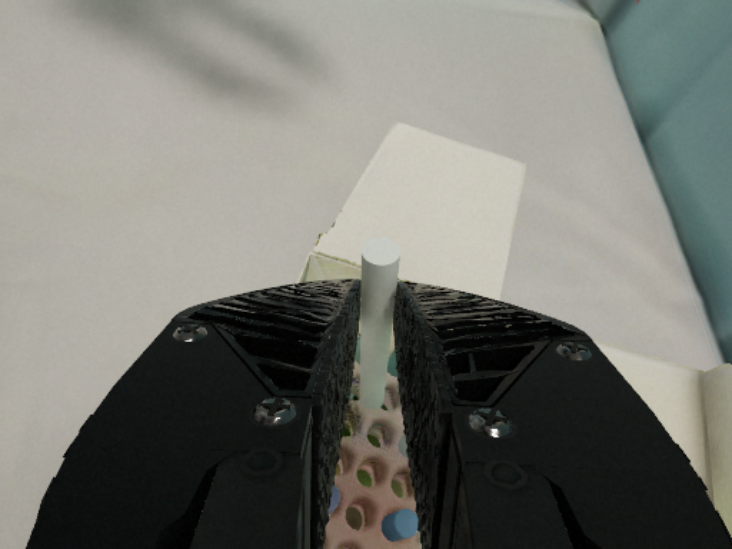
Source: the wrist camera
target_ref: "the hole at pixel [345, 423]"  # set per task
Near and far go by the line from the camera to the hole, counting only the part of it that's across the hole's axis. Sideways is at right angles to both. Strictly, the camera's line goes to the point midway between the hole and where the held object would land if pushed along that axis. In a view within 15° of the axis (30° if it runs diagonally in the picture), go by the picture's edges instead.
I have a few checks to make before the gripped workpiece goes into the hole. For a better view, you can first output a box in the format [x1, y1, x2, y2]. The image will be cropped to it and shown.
[290, 330, 440, 480]
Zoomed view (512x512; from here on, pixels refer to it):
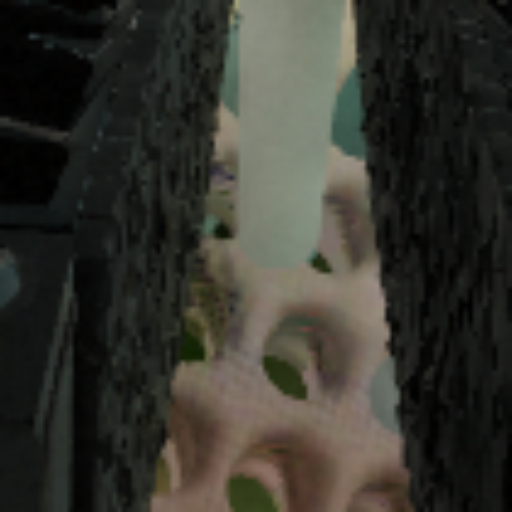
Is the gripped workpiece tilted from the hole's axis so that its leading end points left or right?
right
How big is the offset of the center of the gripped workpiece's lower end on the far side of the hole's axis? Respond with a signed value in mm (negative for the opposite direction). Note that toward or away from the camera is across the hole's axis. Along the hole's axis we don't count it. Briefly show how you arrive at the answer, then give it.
Leading end at [277, 233], hole at [189, 319]
Gap along the axis ≈ 22.0 mm
Pushed straight in, it lands at [241, 293]
Its miss has a component of 49.6 px farther from the camera
Scale that way ≈ 9.41 px/mm
Offset = 49.6 / 9.41 = 5.3 mm
=> 5.3
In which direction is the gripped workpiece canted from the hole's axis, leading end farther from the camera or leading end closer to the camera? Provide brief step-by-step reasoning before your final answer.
Leading end at [277, 233]
30 mm back along its center line: [288, 65]
If it were straight, that would be at [343, 126]
The difference has a component of 28.1 px farther from the camera
At about 11.37 px/mm, that's 28.1 / 11.37 = 2.5 mm
Its back end leans asin(2.5 / 30) = 5° that way, so its leading end points closer to the camera
=> closer
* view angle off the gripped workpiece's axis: 27 degrees
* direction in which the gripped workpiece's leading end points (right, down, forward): [-0.02, 0.65, 0.76]
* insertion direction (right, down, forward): [-0.17, 0.50, 0.85]
